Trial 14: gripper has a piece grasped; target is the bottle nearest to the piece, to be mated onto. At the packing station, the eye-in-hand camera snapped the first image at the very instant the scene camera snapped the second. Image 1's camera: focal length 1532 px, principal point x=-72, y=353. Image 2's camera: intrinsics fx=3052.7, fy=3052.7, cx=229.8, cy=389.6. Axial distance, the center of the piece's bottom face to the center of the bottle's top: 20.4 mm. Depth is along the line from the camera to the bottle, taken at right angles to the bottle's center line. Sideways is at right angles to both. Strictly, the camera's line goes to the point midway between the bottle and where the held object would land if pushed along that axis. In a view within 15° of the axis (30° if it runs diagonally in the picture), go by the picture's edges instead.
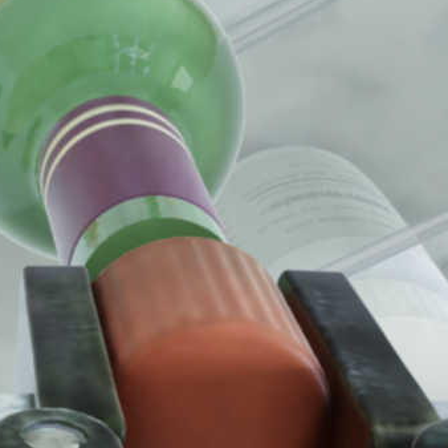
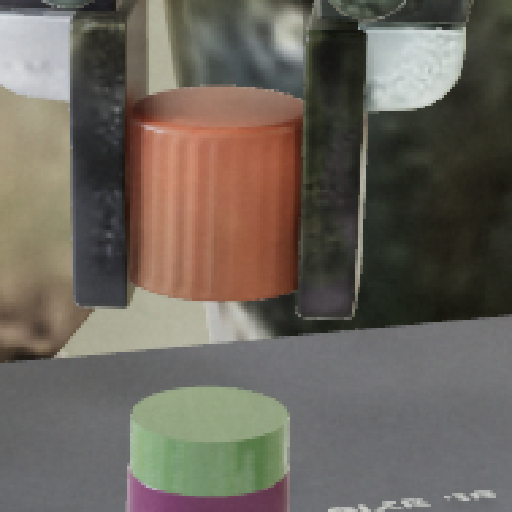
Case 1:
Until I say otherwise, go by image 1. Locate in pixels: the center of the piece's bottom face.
x=178, y=337
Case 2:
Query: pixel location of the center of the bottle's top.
x=159, y=296
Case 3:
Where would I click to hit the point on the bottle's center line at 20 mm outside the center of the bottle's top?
x=185, y=368
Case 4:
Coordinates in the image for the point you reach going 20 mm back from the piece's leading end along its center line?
x=210, y=425
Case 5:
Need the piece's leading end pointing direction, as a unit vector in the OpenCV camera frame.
[-0.01, -0.44, 0.90]
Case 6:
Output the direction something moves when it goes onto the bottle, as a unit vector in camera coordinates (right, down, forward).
[-0.01, -0.43, 0.90]
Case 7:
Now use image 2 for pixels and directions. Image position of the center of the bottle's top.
x=210, y=413
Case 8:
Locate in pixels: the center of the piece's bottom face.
x=219, y=274
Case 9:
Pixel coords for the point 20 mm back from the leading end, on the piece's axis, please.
x=222, y=120
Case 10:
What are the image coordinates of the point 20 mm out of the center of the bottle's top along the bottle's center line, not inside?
x=213, y=267
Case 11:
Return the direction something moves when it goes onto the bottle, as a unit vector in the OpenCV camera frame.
[-0.02, 0.94, 0.34]
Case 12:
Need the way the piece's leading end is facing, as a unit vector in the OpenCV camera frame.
[-0.02, 0.94, 0.34]
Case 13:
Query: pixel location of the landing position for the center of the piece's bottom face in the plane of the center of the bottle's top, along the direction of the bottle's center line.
x=216, y=424
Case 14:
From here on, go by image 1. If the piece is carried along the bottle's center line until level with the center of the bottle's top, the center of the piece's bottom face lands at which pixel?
x=152, y=265
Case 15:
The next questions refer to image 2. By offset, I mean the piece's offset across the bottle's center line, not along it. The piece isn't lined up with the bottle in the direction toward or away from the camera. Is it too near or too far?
Too near
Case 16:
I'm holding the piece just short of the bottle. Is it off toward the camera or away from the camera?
It's off toward the camera.
